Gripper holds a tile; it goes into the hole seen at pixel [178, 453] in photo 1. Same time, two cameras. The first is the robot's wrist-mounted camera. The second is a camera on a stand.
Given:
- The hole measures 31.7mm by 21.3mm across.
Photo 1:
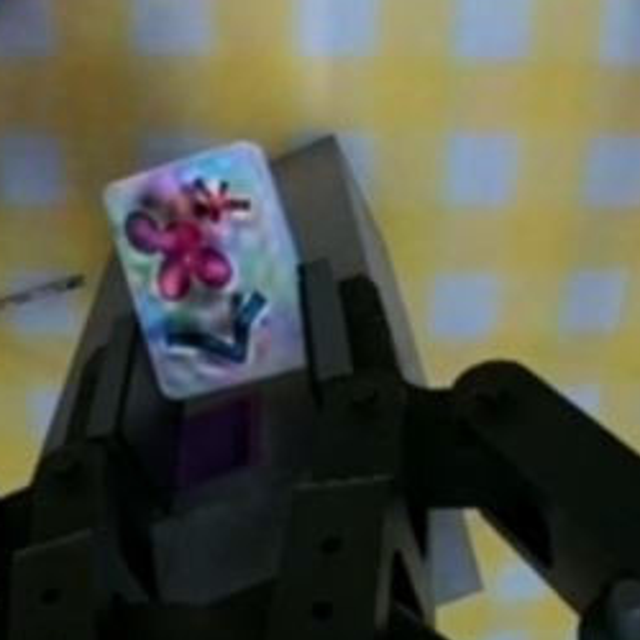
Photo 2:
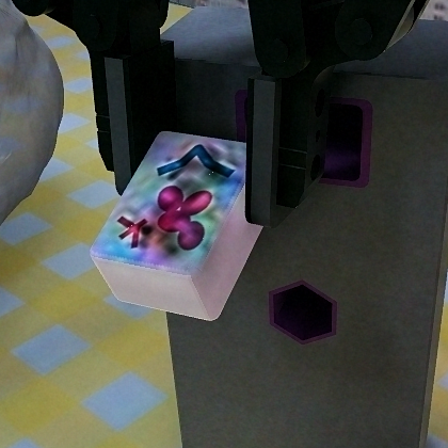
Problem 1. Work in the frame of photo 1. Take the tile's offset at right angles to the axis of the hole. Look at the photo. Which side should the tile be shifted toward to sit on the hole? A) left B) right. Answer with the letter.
A
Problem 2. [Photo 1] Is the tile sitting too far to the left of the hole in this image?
No
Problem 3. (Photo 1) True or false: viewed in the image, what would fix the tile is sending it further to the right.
False
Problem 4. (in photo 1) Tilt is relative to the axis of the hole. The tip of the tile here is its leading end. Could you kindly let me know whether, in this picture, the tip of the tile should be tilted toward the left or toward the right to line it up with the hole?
The tip should be tilted toward the right.
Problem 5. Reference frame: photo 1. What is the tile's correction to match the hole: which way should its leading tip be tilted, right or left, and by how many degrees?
Right, 14.7 degrees
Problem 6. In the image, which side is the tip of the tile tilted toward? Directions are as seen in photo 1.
Left
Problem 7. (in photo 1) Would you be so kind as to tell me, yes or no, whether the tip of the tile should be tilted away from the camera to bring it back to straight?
Yes
